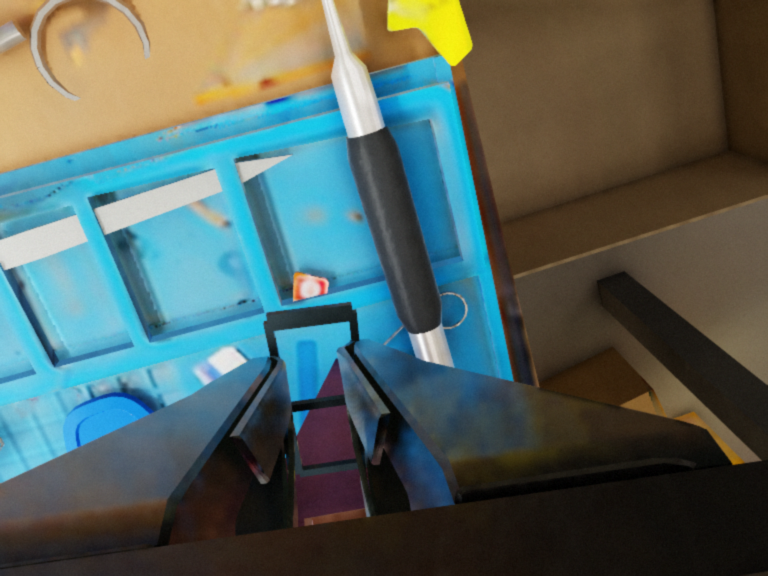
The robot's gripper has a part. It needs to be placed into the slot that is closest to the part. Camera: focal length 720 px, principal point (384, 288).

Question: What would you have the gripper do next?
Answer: Move the part 3 mm right and 4 mm towards the camera. Then guide it straight in.

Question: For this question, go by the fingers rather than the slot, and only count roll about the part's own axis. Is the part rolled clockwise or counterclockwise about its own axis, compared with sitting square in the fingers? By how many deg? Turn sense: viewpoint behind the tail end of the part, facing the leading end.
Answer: clockwise, 1°
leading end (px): (334, 470)
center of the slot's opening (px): (355, 515)
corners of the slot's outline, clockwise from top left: (311, 518), (397, 503), (399, 511), (312, 527)
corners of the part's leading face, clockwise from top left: (296, 473), (371, 462), (372, 467), (296, 477)
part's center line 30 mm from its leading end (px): (312, 323)
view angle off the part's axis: 55°
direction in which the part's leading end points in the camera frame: [0.10, 0.93, 0.37]
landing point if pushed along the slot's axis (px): (340, 505)
